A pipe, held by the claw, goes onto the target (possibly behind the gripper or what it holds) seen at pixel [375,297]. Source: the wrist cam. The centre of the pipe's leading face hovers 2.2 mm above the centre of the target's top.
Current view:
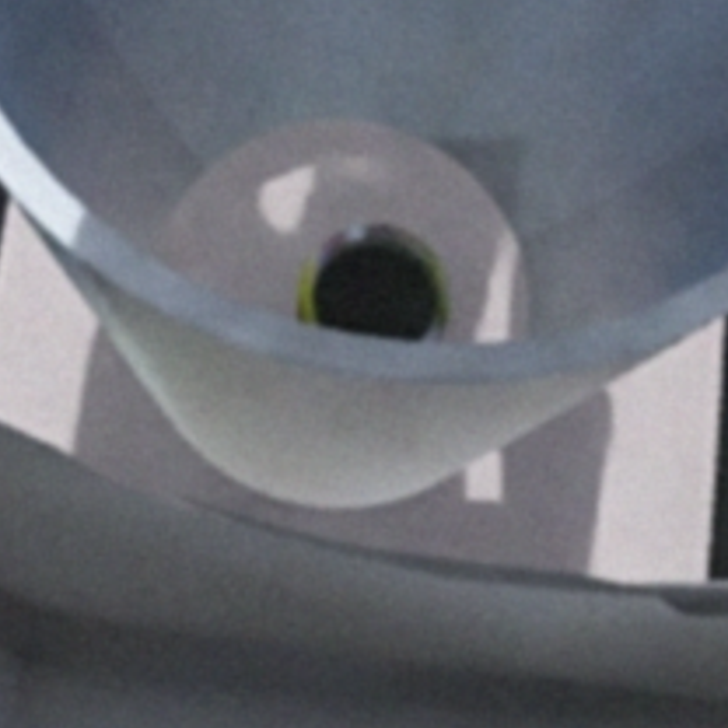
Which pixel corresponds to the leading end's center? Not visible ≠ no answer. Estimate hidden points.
(339, 302)

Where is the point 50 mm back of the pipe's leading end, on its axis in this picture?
(357, 214)

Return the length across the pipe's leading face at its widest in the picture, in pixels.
406 px

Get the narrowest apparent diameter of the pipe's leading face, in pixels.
396 px

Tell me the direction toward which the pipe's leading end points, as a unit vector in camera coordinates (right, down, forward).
[-0.11, 0.24, 0.96]

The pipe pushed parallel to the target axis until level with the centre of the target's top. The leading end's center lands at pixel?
(338, 304)

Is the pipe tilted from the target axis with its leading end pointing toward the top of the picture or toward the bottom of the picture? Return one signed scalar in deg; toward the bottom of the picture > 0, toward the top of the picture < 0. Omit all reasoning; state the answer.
0

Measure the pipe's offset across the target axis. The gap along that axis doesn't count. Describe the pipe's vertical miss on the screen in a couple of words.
Too far down

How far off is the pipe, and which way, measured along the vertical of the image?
1.2 mm toward the bottom

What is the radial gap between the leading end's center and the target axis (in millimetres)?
5.5 mm
